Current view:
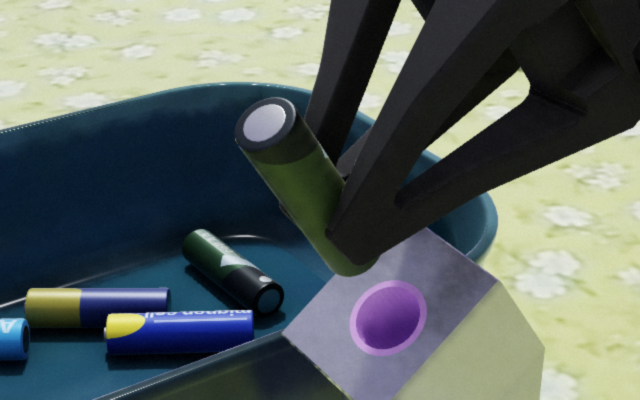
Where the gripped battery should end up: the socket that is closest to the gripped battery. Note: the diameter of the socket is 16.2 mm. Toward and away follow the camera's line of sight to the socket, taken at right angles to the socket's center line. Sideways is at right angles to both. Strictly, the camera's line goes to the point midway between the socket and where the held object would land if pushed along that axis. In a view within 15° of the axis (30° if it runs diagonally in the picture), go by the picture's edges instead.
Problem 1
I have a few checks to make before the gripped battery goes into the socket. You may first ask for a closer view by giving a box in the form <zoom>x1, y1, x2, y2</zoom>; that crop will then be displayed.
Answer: <zoom>190, 100, 490, 400</zoom>
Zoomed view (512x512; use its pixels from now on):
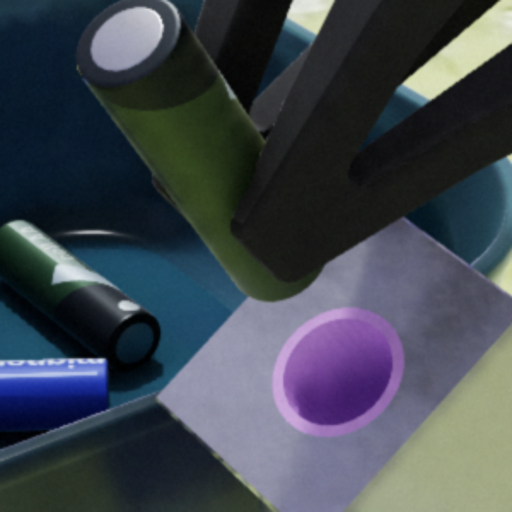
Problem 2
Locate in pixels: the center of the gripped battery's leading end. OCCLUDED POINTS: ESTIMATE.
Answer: [285, 265]
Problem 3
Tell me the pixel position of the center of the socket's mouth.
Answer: [337, 371]
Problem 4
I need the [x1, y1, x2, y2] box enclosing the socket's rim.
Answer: [283, 318, 392, 425]
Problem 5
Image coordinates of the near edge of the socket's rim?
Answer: [369, 409]
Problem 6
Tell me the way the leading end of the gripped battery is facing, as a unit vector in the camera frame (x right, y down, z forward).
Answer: [0.39, 0.56, 0.73]
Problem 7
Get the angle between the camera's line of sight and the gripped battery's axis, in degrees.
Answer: 40°
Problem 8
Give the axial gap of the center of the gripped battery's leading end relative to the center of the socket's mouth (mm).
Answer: 16.0 mm
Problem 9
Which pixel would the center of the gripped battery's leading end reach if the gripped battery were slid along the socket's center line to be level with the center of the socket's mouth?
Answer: [329, 318]
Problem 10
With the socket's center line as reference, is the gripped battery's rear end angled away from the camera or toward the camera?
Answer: away
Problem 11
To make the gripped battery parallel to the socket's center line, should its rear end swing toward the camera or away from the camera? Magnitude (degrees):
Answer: toward, 3°
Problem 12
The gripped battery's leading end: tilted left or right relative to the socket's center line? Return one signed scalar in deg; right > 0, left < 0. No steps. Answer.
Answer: -3
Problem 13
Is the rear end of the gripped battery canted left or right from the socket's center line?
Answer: right
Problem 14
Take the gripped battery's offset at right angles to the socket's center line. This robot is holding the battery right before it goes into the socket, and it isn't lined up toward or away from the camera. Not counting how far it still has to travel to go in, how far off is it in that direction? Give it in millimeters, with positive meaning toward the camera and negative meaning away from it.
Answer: -7.6 mm
